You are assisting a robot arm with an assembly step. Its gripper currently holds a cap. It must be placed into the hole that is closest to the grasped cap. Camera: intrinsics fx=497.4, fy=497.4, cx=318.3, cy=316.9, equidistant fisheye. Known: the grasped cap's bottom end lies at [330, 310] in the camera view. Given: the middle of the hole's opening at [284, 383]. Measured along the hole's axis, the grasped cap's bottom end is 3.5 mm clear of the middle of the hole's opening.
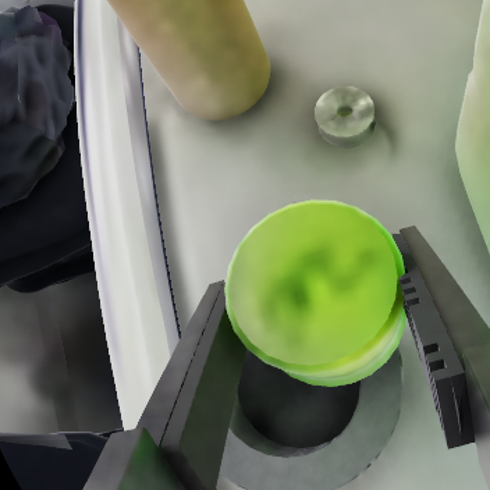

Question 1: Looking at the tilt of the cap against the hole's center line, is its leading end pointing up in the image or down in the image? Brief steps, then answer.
Leading end at [330, 310]
30 mm back along its center line: [303, 278]
If it were straight, that would be at [311, 286]
The difference has a component of 8.2 px up in the image
At about 5.29 px/mm, that's 8.2 / 5.29 = 1.6 mm
Its rear end leans asin(1.6 / 30) = 3° that way, so its leading end points down in the image
So: down
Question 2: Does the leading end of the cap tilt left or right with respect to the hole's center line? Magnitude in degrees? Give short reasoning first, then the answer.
Leading end at [330, 310]
30 mm back along its center line: [303, 278]
If it were straight, that would be at [311, 286]
The difference has a component of 8.7 px left
At about 5.34 px/mm, that's 8.7 / 5.34 = 1.6 mm
Its rear end leans asin(1.6 / 30) = 3° that way, so its leading end points right
So: right, 3 degrees
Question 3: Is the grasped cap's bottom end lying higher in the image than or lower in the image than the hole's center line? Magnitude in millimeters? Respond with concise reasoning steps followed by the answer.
Leading end at [330, 310], hole at [284, 383]
Gap along the axis ≈ 3.5 mm
Pushed straight in, it lands at [332, 312]
Its miss has a component of 70.2 px up in the image
Scale that way ≈ 3.99 px/mm
Offset = 70.2 / 3.99 = 17.6 mm
So: higher, 17.6 mm
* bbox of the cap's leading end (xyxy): [257, 239, 407, 386]
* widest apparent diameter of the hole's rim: 149 px
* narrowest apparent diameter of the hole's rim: 145 px
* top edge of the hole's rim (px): [284, 307]
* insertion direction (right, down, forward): [0.14, 0.14, 0.98]
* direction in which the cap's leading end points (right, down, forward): [0.19, 0.19, 0.96]
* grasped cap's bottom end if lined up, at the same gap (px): [281, 383]
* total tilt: 4 degrees
